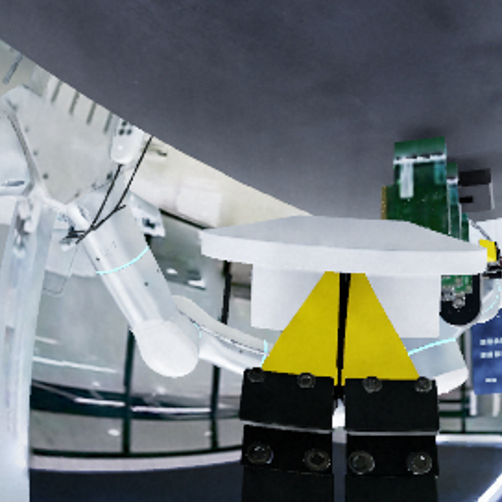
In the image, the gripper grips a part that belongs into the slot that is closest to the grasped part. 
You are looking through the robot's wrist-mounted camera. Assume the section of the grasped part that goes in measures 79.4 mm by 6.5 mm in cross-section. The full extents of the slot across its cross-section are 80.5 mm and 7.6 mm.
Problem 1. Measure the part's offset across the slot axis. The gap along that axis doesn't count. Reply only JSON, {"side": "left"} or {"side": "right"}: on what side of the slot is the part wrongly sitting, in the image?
{"side": "left"}
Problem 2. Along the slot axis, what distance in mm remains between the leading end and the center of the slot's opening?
Hard to tell from nearly end-on: roughly 197 to 253 mm. A look from the side would help.
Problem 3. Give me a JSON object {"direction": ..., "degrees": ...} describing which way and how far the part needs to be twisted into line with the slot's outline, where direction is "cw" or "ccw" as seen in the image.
{"direction": "ccw", "degrees": 7.4}
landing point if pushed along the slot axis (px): (415, 203)
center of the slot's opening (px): (439, 202)
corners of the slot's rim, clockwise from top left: (405, 202), (472, 195), (473, 202), (406, 208)
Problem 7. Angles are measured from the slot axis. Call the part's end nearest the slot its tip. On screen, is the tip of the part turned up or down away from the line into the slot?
down
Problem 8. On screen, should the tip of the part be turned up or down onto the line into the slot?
up
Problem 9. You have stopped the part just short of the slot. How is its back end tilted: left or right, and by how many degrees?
Right, 19.6°
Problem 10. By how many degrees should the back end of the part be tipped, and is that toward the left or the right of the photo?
19.6°, toward the left.
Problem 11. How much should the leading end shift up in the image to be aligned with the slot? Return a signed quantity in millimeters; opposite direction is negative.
0.9
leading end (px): (352, 222)
